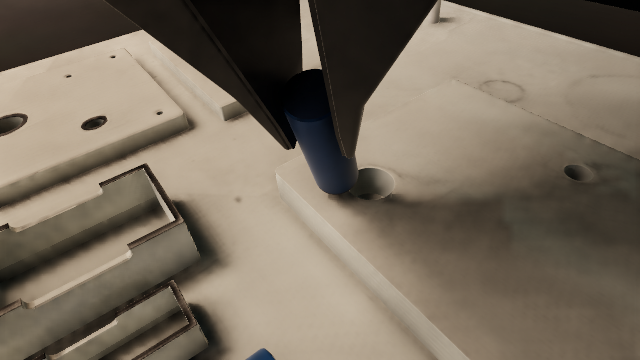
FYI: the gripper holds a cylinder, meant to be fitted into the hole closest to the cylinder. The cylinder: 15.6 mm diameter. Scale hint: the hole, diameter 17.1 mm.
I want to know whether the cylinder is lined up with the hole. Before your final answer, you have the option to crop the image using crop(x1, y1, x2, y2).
crop(190, 20, 450, 280)
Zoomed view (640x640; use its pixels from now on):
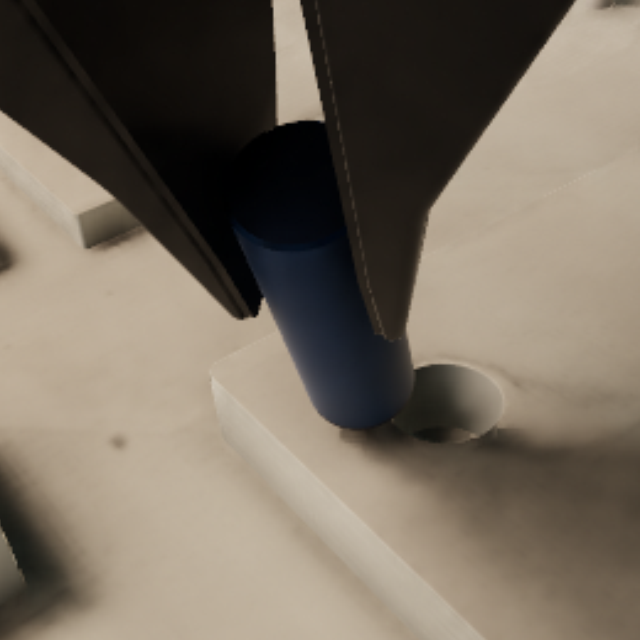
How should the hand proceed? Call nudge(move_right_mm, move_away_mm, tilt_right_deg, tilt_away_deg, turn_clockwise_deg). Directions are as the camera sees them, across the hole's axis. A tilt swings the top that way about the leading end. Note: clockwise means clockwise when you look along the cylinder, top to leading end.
nudge(12.1, 2.0, 4, 24, 0)
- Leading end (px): (360, 380)
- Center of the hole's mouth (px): (444, 401)
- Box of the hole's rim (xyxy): [386, 363, 502, 442]
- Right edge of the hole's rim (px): (503, 399)
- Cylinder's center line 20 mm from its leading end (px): (340, 316)
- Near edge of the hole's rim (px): (447, 442)
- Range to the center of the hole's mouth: 14.7 cm
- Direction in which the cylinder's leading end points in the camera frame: [0.16, 0.39, 0.91]
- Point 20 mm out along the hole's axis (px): (445, 292)
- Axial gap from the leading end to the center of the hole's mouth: 6.3 mm
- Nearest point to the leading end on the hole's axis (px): (444, 369)
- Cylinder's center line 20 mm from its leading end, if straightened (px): (353, 266)
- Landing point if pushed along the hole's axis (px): (362, 412)
